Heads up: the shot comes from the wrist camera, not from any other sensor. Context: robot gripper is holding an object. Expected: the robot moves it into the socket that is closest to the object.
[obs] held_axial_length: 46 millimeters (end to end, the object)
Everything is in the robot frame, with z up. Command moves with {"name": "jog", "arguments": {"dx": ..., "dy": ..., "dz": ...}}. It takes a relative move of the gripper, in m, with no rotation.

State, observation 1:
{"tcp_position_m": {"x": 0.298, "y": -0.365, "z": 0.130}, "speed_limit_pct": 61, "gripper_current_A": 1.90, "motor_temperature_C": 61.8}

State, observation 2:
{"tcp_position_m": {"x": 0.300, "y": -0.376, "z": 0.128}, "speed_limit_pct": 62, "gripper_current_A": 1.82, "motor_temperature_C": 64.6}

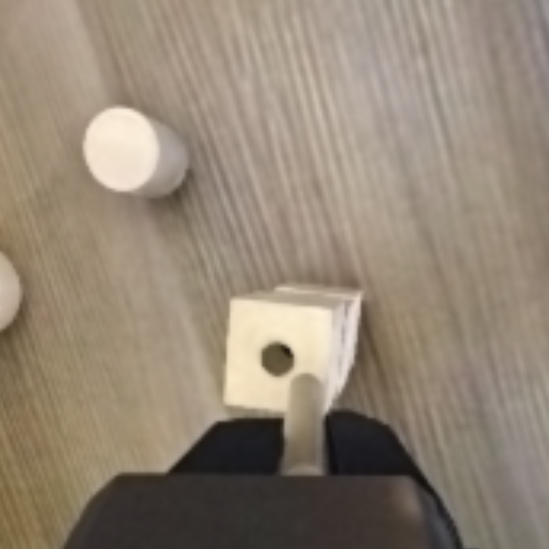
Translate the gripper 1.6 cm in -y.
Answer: {"name": "jog", "arguments": {"dx": 0.000, "dy": -0.016, "dz": 0.000}}
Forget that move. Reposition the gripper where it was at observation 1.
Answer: {"name": "jog", "arguments": {"dx": -0.002, "dy": 0.011, "dz": 0.002}}
